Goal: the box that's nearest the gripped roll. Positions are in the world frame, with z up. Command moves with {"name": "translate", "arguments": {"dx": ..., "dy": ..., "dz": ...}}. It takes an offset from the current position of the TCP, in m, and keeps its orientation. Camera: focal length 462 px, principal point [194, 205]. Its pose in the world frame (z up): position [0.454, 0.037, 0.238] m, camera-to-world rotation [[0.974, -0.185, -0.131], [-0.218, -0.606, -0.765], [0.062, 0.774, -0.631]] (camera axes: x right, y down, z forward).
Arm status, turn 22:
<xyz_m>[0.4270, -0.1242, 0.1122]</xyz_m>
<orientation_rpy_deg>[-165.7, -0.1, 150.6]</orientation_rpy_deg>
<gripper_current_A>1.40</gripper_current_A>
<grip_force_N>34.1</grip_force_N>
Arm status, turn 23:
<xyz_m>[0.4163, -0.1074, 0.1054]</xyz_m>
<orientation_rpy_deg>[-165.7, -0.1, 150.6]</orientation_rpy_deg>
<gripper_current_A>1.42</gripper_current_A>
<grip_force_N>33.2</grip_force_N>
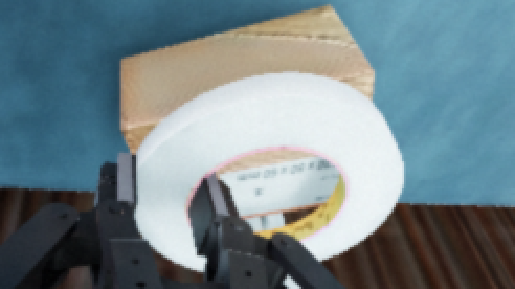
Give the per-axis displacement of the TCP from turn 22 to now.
[-0.0107, 0.0168, -0.0068]
